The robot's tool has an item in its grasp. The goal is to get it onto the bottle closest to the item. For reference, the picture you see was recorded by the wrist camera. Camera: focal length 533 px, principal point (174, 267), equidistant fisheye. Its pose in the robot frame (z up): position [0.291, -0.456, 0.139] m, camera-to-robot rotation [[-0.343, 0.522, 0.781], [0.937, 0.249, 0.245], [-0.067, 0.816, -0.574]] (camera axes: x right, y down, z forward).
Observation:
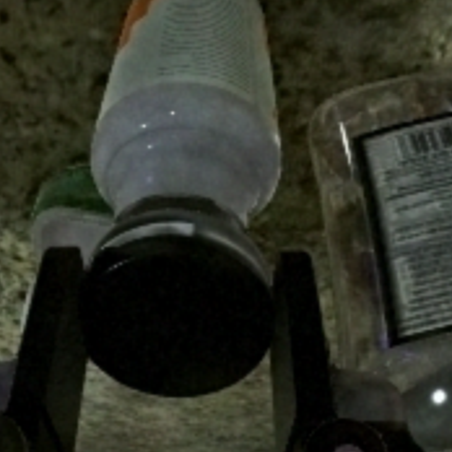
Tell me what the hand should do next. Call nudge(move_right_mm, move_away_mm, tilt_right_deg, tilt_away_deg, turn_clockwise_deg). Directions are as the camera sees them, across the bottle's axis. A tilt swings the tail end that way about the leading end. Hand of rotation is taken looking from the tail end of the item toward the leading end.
nudge(-0.3, 0.4, 1, 20, 0)

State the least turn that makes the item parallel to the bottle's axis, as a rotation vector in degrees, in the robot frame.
[-7, 19, 0]

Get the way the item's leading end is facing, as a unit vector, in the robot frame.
[0.33, 0.12, -0.94]

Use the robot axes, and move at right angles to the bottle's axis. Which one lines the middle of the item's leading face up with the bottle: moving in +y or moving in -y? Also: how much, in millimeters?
0 mm

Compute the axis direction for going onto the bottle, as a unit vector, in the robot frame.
[0.00, 0.00, -1.00]

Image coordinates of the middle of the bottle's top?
(179, 239)

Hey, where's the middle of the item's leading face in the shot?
(177, 289)

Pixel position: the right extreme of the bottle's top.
(247, 245)

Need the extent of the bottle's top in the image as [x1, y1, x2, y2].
[111, 192, 248, 278]

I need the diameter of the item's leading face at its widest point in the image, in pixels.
184 px

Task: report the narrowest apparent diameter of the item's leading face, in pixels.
148 px

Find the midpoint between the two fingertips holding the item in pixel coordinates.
(175, 280)

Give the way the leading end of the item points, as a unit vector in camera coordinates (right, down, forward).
[0.06, -0.56, 0.82]

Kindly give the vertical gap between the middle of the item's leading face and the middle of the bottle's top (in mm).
14 mm

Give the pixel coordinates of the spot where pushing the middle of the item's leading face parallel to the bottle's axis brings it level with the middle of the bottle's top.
(181, 238)

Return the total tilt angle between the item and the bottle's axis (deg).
20.5°
